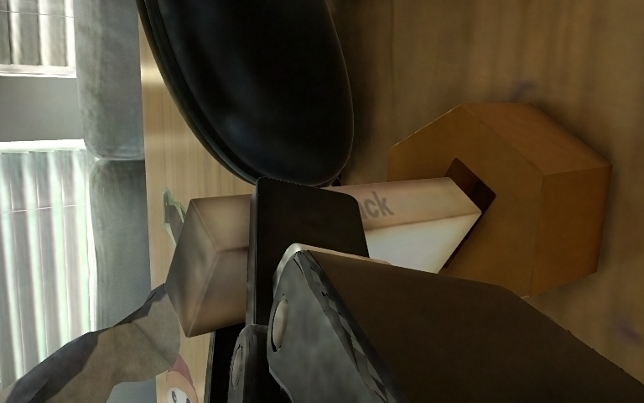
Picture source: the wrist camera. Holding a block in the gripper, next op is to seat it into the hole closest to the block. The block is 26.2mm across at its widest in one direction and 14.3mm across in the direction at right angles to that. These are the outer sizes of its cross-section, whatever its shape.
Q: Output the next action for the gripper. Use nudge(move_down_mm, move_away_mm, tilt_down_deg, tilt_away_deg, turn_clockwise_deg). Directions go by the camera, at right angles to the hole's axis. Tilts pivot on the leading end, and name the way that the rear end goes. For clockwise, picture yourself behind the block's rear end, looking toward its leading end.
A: nudge(-3.3, -2.3, 1, 0, -2)
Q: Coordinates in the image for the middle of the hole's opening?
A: [450, 214]
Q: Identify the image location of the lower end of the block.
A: [442, 228]
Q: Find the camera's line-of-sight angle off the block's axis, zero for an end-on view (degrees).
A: 41°
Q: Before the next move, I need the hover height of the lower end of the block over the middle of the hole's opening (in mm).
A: 2 mm
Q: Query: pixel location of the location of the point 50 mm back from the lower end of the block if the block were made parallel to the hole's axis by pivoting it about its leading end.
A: [294, 258]
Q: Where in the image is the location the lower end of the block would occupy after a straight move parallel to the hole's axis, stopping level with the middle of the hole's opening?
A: [446, 227]
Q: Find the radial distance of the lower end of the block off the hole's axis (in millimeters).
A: 4 mm
